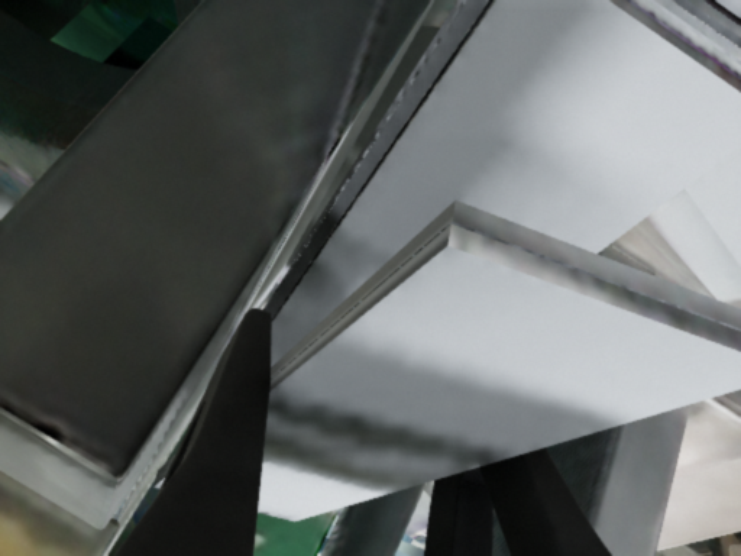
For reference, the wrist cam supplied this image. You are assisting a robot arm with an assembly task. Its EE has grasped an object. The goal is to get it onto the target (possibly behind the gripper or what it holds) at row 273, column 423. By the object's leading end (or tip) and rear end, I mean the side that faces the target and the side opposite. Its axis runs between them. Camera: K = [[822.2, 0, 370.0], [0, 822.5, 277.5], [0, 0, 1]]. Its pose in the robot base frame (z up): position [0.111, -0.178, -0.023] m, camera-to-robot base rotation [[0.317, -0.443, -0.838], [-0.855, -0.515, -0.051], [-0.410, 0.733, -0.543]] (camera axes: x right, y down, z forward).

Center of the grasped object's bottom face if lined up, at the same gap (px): (343, 429)
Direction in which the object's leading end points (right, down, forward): [0.17, -0.89, 0.43]
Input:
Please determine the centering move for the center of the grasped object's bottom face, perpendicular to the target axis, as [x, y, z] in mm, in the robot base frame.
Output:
[2.1, -0.7, 0.0]
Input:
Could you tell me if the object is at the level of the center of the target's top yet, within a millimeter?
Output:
No
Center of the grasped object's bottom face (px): (336, 431)
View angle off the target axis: 55.1°
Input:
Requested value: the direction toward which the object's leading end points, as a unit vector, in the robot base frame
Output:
[0.09, 0.29, -0.95]
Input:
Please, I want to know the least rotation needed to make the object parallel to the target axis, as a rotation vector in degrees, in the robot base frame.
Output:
[-17, 5, 0]
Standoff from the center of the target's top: 35 mm
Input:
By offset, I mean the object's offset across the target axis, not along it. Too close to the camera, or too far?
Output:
Too far.
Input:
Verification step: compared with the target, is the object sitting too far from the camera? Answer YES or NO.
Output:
YES
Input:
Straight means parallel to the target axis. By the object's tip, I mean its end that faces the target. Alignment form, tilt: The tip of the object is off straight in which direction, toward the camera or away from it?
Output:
The tip is off straight by 7.3° toward the camera.
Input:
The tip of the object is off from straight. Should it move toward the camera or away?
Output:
away
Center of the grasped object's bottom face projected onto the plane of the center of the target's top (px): (416, 276)
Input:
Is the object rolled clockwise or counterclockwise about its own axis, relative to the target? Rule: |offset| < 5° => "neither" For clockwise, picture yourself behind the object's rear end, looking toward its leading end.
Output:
neither
